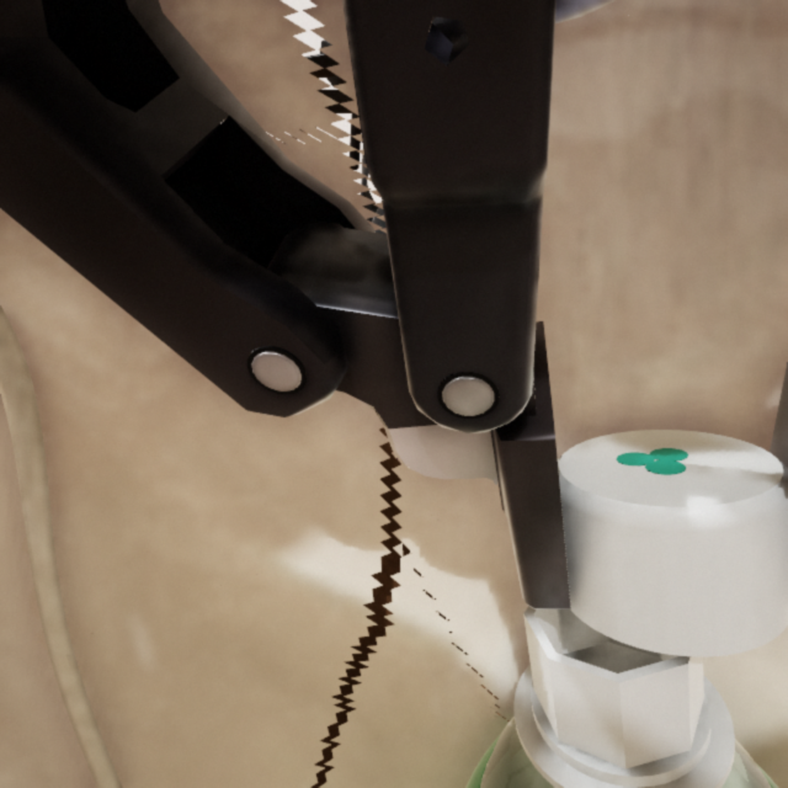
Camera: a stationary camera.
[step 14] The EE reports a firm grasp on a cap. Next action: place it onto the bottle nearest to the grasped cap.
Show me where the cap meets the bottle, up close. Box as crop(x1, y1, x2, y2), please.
crop(358, 358, 788, 788)
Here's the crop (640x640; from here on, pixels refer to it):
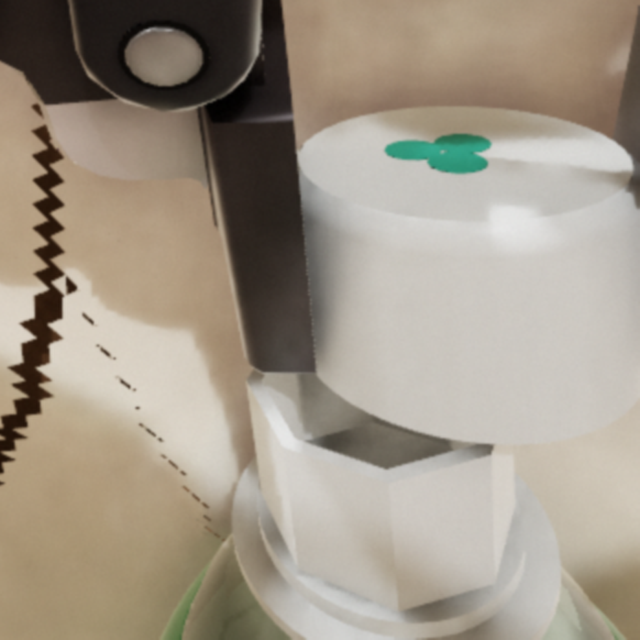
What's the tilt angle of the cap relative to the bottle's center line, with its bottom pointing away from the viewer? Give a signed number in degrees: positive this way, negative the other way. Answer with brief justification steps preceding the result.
Bottom at (458, 338)
10 mm back along its center line: (456, 244)
If it were straight, that would be at (455, 249)
The difference has a component of 6.1 px away from the viewer
At about 6.04 px/mm, that's 6.1 / 6.04 = 1.0 mm
Its top leans asin(1.0 / 10) = 6° that way, so its bottom points toward the viewer
=> -6
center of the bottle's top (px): (374, 381)
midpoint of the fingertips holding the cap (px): (453, 289)
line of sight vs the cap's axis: 58°
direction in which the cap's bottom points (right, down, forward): [0.14, 0.96, 0.24]
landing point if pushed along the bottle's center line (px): (459, 369)
